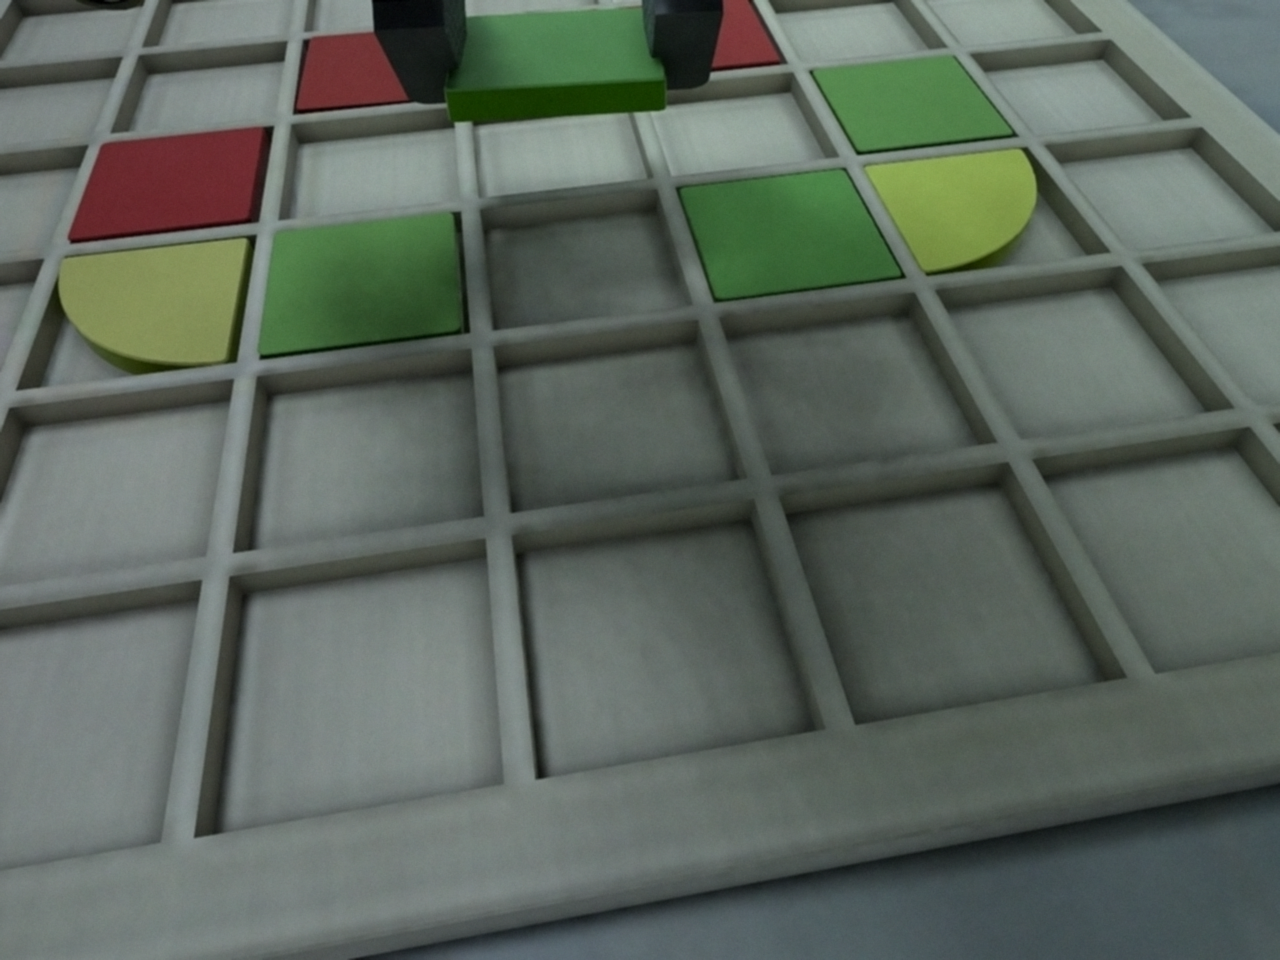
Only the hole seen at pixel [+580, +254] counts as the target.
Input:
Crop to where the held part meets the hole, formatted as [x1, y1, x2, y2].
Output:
[240, 0, 790, 550]
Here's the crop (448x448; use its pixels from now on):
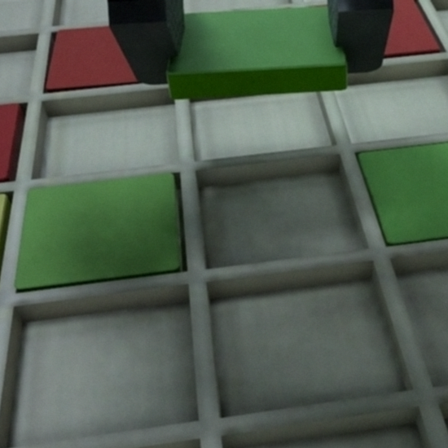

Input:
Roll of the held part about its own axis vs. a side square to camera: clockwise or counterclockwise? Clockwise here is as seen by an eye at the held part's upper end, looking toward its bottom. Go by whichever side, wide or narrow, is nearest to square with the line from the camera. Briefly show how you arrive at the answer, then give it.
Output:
Across its bottom, its midline runs from x=176, y=66 to x=340, y=57
Square to the camera, that would run from x=176, y=67 to x=340, y=56
So it's rolled about 2° clockwise
Final answer: clockwise

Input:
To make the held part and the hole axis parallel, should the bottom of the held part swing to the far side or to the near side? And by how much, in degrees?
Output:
7° to the far side

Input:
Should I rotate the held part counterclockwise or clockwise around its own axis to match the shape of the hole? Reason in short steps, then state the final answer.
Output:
Across its bottom, its midline runs from x=176, y=66 to x=340, y=57
Matched to the hole, that would run from x=176, y=69 to x=339, y=54
So it's rolled about 5° clockwise
Final answer: counterclockwise

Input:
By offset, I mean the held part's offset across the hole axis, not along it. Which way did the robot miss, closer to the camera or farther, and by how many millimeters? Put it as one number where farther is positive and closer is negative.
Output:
+10.4 mm

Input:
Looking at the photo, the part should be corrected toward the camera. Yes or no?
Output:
Yes
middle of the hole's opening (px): x=277, y=207
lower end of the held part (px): x=258, y=61
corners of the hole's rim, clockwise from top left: x=194, y=170, x=340, y=153, x=370, y=249, x=204, y=270
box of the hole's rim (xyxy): [194, 153, 370, 270]
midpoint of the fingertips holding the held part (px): x=255, y=12
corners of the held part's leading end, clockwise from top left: x=182, y=37, x=334, y=29, x=347, y=90, x=170, y=100
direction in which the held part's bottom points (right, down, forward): [0.03, 0.71, 0.70]
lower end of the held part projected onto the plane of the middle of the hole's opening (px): x=269, y=171
